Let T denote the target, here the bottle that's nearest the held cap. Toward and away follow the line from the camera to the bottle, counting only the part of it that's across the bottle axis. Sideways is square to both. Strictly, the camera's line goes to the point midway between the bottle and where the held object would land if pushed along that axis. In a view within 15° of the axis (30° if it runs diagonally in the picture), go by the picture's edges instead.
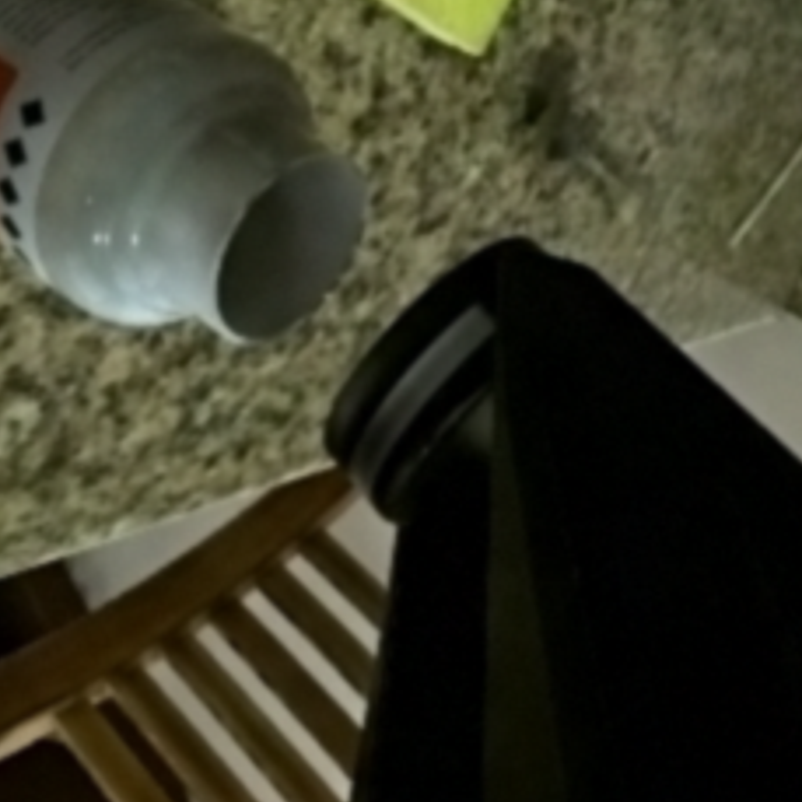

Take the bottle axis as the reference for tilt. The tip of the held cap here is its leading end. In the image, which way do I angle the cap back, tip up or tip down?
Tip down

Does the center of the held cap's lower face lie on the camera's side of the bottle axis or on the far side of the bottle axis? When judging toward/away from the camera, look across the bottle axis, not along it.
Far side

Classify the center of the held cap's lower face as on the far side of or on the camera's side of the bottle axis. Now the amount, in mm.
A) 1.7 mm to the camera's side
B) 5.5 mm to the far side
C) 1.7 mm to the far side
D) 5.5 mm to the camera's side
B

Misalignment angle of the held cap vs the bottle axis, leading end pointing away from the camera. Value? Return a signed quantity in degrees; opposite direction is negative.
-9.6

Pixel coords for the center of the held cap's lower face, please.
(432,344)

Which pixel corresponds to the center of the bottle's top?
(294,249)

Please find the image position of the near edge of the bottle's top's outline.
(238,212)

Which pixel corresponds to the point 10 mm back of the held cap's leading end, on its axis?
(483,395)

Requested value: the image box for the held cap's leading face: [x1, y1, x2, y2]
[320, 232, 533, 453]

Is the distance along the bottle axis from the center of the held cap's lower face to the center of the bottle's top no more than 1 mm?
No

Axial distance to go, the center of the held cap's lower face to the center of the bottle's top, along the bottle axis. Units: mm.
24.6 mm
